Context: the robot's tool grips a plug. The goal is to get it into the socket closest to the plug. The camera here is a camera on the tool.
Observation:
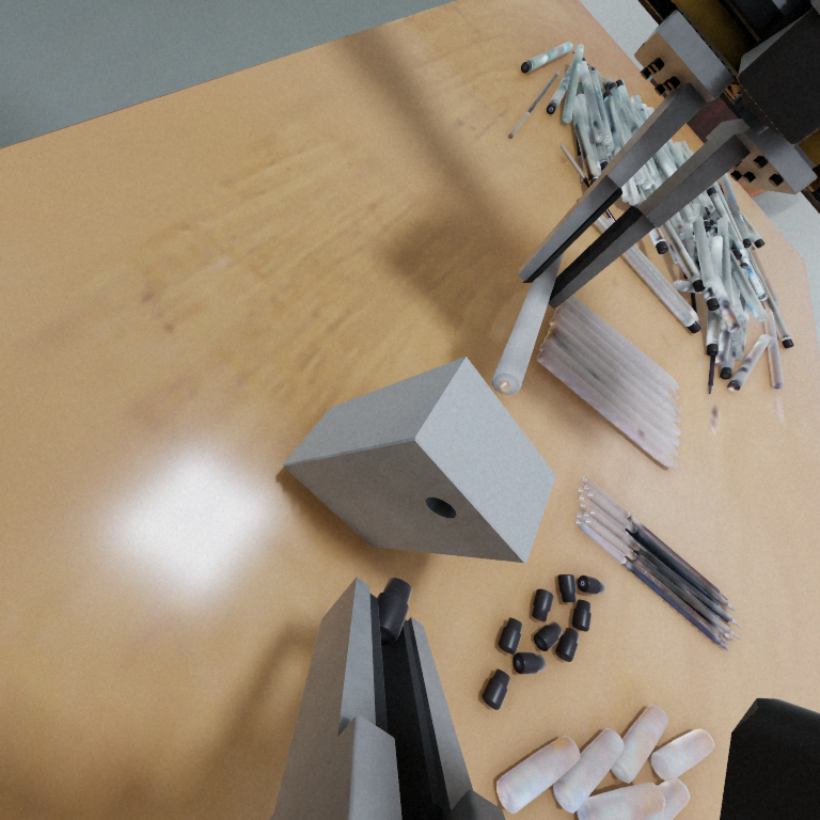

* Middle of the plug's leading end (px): (400, 585)
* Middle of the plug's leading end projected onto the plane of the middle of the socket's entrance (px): (439, 510)
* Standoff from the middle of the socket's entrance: 23.0 mm
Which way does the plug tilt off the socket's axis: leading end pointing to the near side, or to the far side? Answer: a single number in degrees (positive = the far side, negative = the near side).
12
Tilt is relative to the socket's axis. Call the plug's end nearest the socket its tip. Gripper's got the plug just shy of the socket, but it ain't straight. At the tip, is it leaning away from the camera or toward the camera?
Away
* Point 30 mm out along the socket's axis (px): (387, 611)
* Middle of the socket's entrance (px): (440, 507)
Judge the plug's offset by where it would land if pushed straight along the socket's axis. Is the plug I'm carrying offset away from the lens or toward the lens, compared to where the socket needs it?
It's offset away from the lens.
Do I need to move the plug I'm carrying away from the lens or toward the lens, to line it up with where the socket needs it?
I need to move it toward the lens.
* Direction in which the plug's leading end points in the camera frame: [0.35, -0.59, 0.73]
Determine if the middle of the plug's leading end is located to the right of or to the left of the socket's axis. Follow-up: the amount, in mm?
Left, 0.1 mm
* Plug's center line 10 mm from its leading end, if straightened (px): (380, 624)
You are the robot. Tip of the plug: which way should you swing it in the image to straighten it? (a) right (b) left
a
